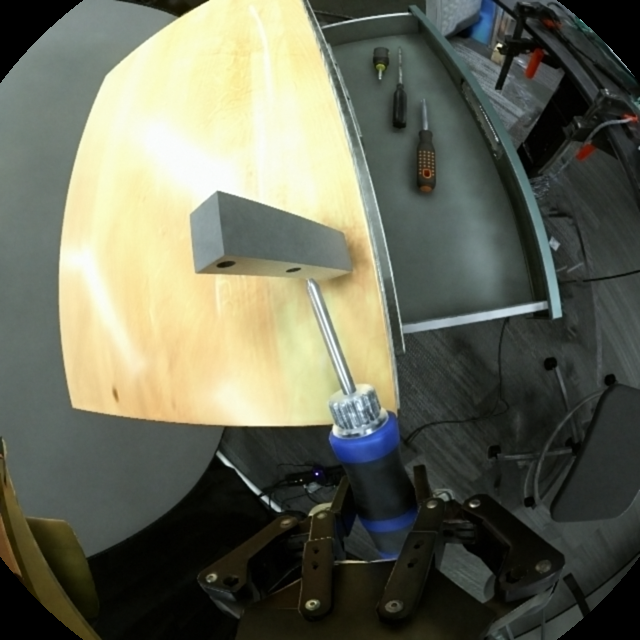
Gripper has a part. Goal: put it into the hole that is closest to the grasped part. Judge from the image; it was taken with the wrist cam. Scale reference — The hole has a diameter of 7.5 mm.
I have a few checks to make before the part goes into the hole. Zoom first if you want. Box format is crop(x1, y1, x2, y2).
crop(240, 250, 360, 370)
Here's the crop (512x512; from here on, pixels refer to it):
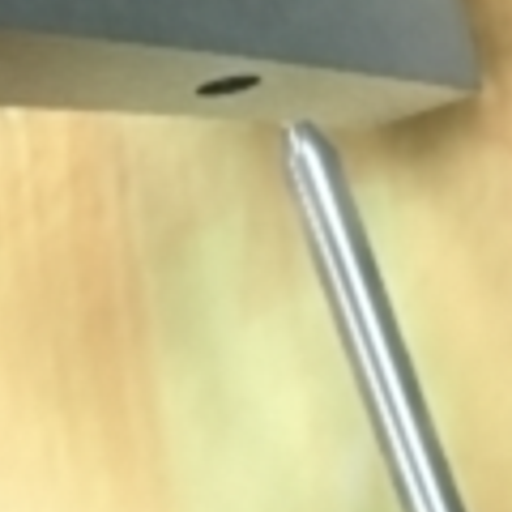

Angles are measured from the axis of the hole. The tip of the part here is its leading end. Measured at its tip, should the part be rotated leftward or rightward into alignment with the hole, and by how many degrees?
Rightward, 7°

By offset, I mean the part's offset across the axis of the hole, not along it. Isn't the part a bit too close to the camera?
Yes

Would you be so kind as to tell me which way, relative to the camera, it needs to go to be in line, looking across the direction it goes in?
Away from the camera
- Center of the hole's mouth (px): (228, 85)
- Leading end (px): (296, 125)
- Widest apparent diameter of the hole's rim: 66 px
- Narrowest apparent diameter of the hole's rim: 15 px
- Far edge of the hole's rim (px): (230, 93)
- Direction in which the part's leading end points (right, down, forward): [-0.33, -0.94, -0.04]

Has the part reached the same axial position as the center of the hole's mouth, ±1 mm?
No
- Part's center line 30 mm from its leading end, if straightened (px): (354, 396)
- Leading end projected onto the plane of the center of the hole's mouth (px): (282, 64)
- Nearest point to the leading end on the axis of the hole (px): (240, 145)
